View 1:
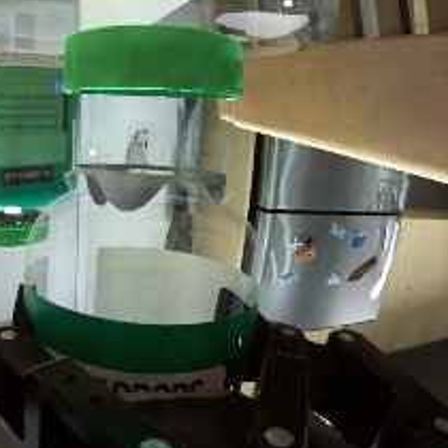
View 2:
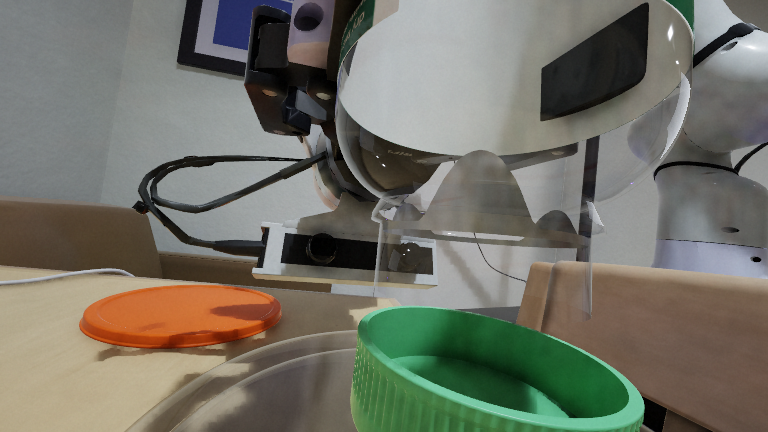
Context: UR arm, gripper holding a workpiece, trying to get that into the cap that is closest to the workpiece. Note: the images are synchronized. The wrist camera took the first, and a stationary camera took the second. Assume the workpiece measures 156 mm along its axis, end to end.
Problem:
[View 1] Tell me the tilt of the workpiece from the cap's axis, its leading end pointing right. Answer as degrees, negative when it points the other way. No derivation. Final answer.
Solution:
0
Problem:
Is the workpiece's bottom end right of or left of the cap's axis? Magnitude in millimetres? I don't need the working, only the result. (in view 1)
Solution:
right, 0.2 mm
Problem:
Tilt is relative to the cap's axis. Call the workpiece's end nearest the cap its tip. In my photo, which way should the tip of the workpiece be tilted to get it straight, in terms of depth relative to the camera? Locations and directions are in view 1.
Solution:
Toward the camera
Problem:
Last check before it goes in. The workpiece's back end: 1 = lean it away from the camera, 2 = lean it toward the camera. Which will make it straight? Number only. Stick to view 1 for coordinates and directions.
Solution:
1
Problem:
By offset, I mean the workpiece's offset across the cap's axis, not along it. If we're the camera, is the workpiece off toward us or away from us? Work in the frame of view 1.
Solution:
toward us
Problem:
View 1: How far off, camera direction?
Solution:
4.8 mm too close to the camera.
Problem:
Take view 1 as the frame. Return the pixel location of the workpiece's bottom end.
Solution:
(152, 123)
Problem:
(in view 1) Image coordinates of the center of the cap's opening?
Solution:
(152, 92)
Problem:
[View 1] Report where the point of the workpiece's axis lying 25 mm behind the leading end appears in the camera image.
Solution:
(148, 200)
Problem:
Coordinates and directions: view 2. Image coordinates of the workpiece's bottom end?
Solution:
(471, 295)
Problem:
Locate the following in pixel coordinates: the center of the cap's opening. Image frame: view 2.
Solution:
(479, 344)
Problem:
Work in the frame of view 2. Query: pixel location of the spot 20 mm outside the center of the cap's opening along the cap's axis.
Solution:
(489, 261)
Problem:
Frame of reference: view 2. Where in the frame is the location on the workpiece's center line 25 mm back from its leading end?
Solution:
(477, 200)
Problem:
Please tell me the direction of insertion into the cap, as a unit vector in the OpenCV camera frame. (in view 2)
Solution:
[-0.13, 0.99, -0.03]
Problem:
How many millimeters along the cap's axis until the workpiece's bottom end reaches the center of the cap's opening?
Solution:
10.4 mm
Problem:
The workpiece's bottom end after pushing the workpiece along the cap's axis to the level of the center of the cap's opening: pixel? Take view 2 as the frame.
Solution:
(466, 336)
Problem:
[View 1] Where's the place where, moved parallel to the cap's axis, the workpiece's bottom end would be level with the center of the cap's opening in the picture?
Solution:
(153, 91)
